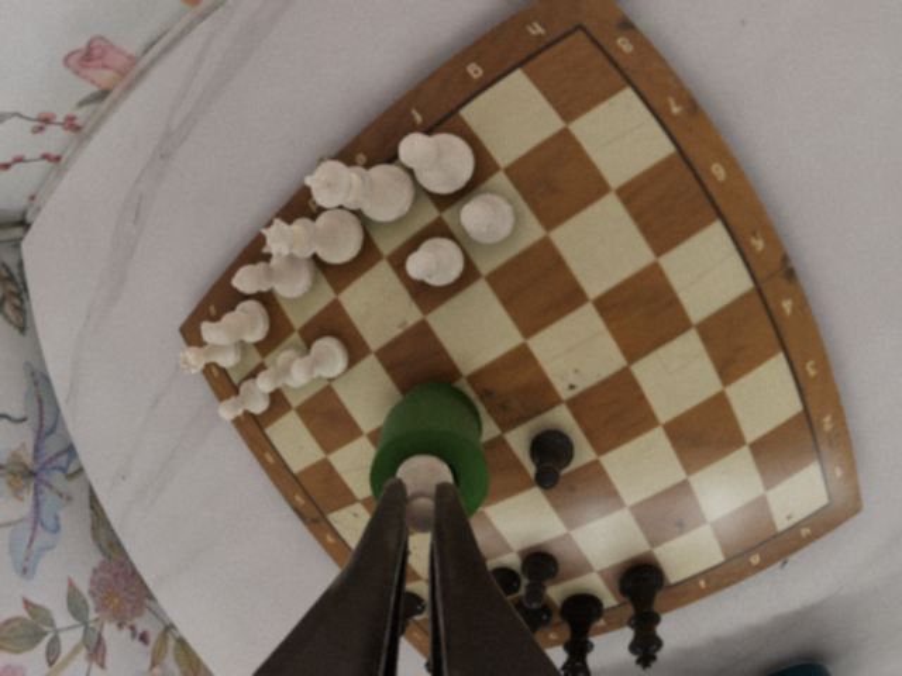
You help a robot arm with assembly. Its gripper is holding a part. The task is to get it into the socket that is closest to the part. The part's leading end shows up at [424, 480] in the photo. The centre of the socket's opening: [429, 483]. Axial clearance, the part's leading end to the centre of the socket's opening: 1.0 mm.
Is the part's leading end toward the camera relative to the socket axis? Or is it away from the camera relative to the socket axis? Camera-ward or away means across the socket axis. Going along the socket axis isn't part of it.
toward

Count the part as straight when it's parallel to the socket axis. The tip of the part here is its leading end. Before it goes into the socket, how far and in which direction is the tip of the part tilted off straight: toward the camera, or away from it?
4° away from the camera

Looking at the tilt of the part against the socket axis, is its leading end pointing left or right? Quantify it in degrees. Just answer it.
right, 1°

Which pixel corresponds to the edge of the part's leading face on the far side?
[423, 504]

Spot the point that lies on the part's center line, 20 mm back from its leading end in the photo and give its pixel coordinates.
[422, 516]

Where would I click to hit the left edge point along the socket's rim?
[399, 482]

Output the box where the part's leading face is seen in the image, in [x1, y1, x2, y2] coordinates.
[395, 454, 452, 504]

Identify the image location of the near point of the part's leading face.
[424, 454]

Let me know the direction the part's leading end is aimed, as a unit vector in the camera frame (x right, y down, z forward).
[-0.04, -0.12, 0.99]

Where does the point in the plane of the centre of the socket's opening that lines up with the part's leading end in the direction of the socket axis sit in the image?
[424, 478]

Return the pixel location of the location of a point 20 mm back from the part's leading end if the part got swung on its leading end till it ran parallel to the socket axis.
[423, 521]
